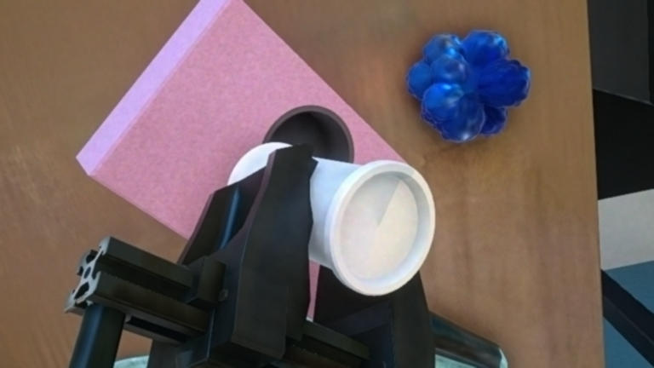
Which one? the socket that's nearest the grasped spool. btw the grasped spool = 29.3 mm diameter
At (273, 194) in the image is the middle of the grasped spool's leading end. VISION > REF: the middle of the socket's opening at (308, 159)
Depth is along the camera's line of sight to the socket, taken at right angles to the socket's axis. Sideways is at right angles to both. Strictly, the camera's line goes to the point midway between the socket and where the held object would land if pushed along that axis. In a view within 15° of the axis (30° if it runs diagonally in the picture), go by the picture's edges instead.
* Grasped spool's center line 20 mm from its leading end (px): (311, 206)

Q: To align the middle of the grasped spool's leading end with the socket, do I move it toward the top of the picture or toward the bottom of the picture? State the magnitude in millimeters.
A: 13.9 mm up

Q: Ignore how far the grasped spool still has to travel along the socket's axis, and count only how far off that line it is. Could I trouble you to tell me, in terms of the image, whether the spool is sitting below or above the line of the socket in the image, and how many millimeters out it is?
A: Below, 13.9 mm
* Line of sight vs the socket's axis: 30°

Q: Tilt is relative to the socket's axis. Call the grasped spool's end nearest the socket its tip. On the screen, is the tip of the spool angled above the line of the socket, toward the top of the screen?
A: No

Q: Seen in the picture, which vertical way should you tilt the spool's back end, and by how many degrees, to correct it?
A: Down, 6°
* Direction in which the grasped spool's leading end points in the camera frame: [-0.57, -0.14, 0.81]
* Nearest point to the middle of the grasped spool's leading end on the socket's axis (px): (329, 166)

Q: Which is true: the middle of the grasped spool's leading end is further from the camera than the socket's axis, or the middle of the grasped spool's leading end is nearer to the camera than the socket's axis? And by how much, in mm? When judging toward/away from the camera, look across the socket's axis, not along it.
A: 13.2 mm nearer

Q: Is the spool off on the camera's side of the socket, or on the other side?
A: the camera's side

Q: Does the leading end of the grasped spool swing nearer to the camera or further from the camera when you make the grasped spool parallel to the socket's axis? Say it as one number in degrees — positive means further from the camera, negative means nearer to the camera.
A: +3
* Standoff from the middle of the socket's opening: 12.9 mm
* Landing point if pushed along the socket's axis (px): (255, 184)
